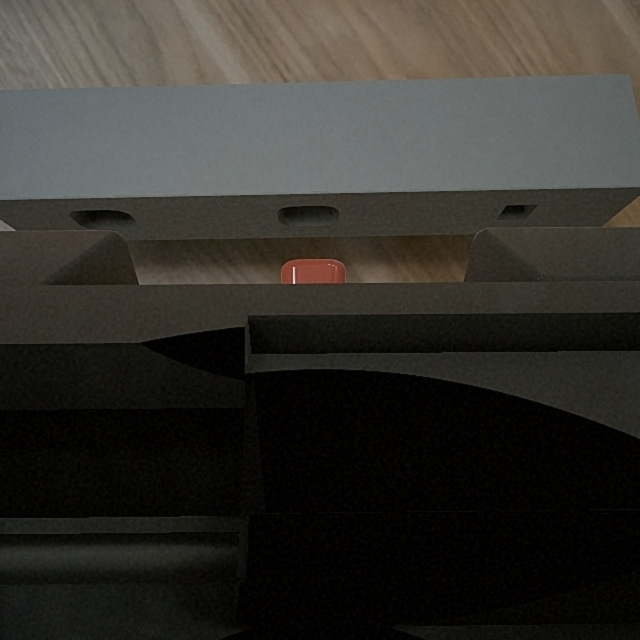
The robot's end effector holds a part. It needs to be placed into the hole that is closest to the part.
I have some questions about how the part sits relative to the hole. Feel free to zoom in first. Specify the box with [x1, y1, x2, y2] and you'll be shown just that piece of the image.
[180, 160, 360, 340]
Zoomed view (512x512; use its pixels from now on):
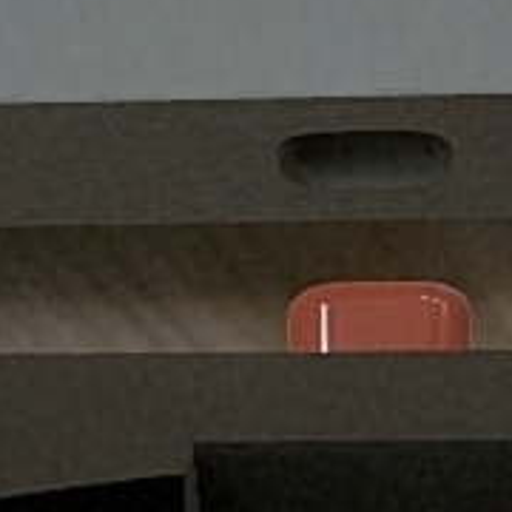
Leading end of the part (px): (379, 290)
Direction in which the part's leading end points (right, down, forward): [-0.01, -0.96, 0.26]
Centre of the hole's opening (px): (365, 160)
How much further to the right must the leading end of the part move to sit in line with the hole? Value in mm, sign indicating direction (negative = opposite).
-1.7
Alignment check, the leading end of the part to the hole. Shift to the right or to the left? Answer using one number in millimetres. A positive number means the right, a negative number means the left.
-1.7
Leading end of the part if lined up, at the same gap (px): (365, 326)
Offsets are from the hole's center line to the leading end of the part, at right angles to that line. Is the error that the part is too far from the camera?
No
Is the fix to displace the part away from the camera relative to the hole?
Yes
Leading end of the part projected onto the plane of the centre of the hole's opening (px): (379, 114)
